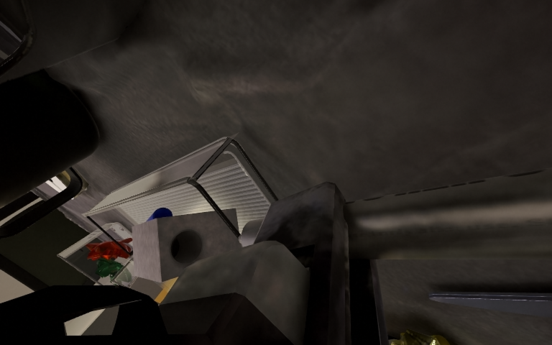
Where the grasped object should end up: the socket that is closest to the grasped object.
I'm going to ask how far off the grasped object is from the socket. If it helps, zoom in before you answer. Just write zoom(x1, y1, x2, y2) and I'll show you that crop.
zoom(140, 190, 270, 320)
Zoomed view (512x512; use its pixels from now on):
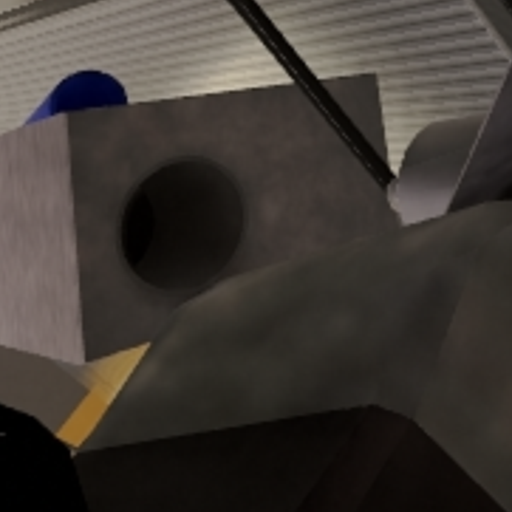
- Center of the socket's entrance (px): (185, 224)
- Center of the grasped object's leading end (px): (393, 194)
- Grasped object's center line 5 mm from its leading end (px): (427, 191)
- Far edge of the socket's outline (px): (243, 219)
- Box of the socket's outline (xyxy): [120, 161, 243, 290]
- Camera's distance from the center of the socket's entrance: 13.2 cm
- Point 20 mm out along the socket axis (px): (254, 220)
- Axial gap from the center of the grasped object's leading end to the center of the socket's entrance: 50.0 mm
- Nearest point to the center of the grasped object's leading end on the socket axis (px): (400, 211)
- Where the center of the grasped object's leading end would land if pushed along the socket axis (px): (180, 212)
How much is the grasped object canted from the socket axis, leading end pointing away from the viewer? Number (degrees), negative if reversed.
-3
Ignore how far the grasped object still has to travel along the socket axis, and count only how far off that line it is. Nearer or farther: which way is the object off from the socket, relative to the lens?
Nearer
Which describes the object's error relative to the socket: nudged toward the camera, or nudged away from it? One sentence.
It's nudged toward the camera.
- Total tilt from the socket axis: 3°
